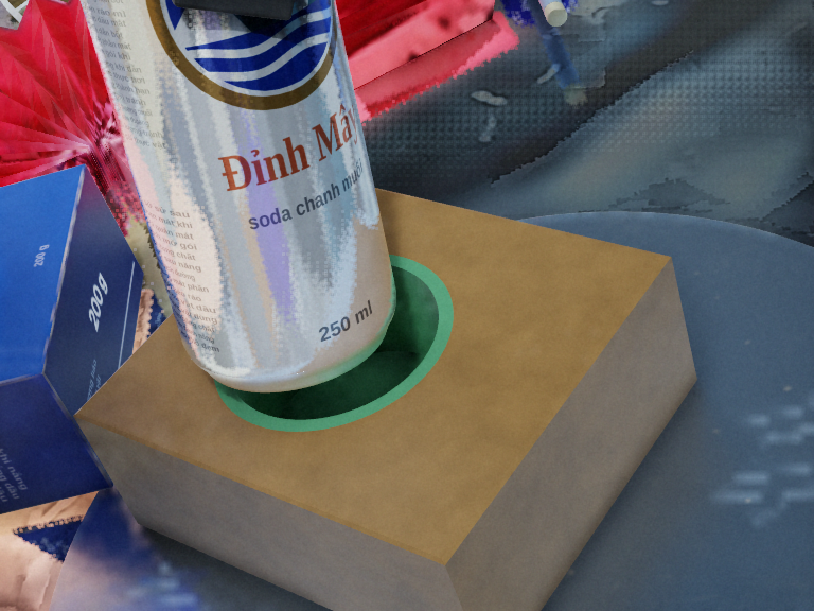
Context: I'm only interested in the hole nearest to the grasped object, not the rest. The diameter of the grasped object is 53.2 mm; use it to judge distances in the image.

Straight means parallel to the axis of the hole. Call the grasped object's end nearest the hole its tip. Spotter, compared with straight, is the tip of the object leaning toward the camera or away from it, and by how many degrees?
Toward the camera, 9.0°
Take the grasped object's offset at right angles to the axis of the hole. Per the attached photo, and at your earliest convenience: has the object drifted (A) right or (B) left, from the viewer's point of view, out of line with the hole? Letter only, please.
B
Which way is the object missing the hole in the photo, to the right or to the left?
It's missing it to the left.
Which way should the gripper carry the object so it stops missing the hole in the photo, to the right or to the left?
It should carry it to the right.
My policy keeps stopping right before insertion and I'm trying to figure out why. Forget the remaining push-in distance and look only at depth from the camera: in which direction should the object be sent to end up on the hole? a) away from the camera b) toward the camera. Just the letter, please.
a
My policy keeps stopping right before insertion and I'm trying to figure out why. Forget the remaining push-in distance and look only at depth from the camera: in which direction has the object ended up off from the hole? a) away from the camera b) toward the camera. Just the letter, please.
b
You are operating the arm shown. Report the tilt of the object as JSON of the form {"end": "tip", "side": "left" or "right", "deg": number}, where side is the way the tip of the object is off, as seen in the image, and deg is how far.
{"end": "tip", "side": "left", "deg": 8.2}
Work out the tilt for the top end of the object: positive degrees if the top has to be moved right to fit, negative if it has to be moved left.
-8.2°
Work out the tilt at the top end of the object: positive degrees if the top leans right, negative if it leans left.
+8.2°
